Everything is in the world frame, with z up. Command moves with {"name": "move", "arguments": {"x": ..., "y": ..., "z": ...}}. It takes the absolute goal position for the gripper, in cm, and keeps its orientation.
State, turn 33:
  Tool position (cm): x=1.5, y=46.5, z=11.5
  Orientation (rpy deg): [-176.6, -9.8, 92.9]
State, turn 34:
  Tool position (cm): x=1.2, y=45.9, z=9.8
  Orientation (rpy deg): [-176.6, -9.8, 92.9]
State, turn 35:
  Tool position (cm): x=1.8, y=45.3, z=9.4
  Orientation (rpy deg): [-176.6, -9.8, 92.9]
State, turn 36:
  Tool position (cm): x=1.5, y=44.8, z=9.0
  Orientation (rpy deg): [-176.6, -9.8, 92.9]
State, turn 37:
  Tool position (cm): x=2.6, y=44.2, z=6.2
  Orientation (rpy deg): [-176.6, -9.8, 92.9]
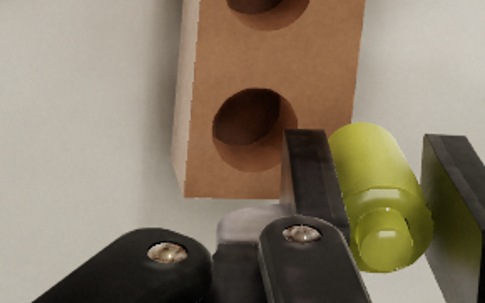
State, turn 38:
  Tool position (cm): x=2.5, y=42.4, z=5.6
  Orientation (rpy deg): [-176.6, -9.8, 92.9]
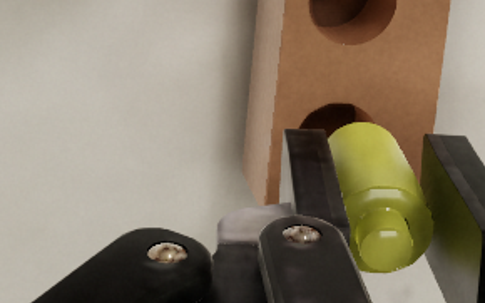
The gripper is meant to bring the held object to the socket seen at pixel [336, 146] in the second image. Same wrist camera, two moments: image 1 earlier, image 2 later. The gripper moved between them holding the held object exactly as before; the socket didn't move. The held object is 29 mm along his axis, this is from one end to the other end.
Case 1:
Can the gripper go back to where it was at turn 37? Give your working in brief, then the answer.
Now at x=2.5, y=42.4, z=5.6
Move by x=0.1, y=1.8, z=0.6
x: 2.5 + 0.1 = 2.6
y: 42.4 + 1.8 = 44.2
z: 5.6 + 0.6 = 6.2
Final answer: {"name": "move", "arguments": {"x": 2.6, "y": 44.2, "z": 6.2}}
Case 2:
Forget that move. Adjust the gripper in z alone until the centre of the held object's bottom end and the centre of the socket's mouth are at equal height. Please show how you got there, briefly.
Now at x=2.5, y=42.4, z=5.6
Move by x=0.0, y=0.0, z=-2.2
x: 2.5 + 0.0 = 2.5
y: 42.4 + 0.0 = 42.4
z: 5.6 - 2.2 = 3.4
Final answer: {"name": "move", "arguments": {"x": 2.5, "y": 42.4, "z": 3.4}}
